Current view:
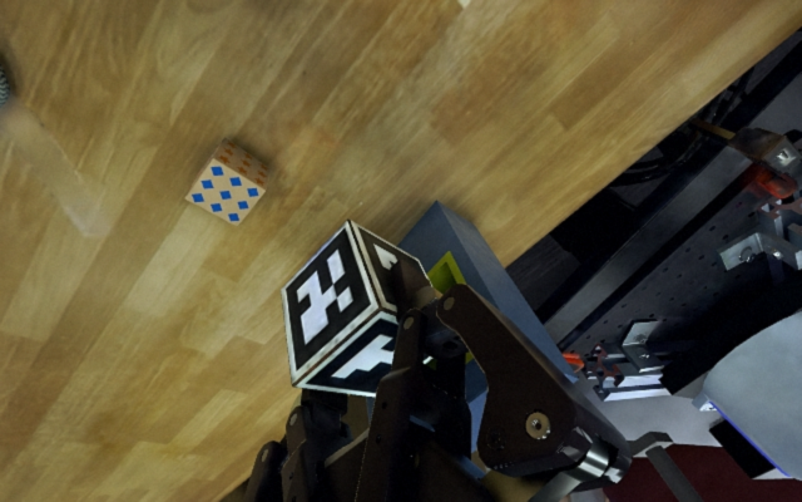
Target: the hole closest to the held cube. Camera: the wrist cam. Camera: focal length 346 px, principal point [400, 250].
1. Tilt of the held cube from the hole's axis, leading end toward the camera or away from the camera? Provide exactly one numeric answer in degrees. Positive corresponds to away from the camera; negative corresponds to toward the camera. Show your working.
If it were straight, the held cube would be seen about 55° from end-on
It's seen about 43° from end-on
Its back end leans 55 - 43 = 12° toward the camera, so its leading end points away from the camera
So: 12
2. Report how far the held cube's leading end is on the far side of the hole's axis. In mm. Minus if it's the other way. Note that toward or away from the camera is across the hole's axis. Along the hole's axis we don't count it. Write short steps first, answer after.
Leading end at [401, 325], hole at [428, 327]
Gap along the axis ≈ 16.0 mm
Pushed straight in, it lands at [422, 333]
Its miss has a component of 3.9 px away from the camera
Scale that way ≈ 1.1 px/mm
Offset = 3.9 / 1.1 = 3.5 mm
So: 3.5
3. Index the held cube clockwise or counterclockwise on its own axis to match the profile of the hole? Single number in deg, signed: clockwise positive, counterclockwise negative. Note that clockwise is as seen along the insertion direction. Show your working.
Across its leading end, its midline runs from [367, 353] to [437, 294]
Matched to the hole, that would run from [367, 353] to [437, 294]
So it's rolled about 0°
So: 0
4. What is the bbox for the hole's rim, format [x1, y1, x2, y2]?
[389, 261, 483, 401]
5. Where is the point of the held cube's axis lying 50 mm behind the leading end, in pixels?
[332, 300]
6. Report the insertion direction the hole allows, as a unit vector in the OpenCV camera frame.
[0.77, 0.39, 0.51]
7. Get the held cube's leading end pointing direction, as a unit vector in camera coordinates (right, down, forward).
[0.64, 0.37, 0.67]
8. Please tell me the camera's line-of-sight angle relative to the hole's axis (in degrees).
50°
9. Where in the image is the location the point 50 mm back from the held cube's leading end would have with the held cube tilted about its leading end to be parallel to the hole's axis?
[323, 296]
